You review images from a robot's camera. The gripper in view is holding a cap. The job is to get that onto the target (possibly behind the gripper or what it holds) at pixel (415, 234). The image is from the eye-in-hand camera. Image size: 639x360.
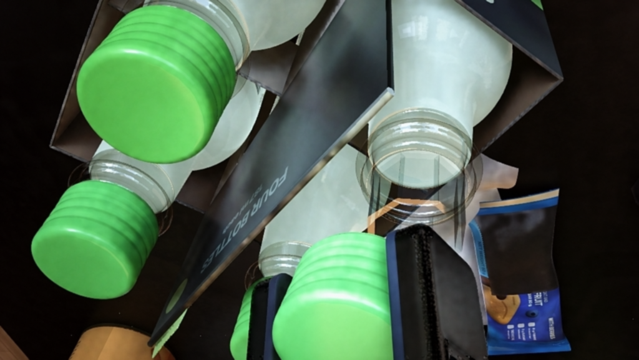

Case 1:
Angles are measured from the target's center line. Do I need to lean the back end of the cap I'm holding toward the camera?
No.
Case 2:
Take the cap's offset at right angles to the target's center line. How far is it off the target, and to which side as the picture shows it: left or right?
9 mm to the left
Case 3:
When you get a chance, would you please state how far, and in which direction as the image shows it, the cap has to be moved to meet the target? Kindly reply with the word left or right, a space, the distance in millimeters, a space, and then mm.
right 9 mm
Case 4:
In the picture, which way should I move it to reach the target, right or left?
right
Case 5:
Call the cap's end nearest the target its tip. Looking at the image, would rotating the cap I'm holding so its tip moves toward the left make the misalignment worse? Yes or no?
No
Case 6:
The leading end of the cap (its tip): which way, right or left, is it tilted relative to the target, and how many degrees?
Right, 6°
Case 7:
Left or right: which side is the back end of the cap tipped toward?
Left
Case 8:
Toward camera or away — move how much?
2 mm toward the camera.
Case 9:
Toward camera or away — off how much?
2 mm away from the camera.
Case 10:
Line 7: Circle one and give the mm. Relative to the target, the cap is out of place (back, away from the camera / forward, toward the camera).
Back, away from the camera, 2 mm
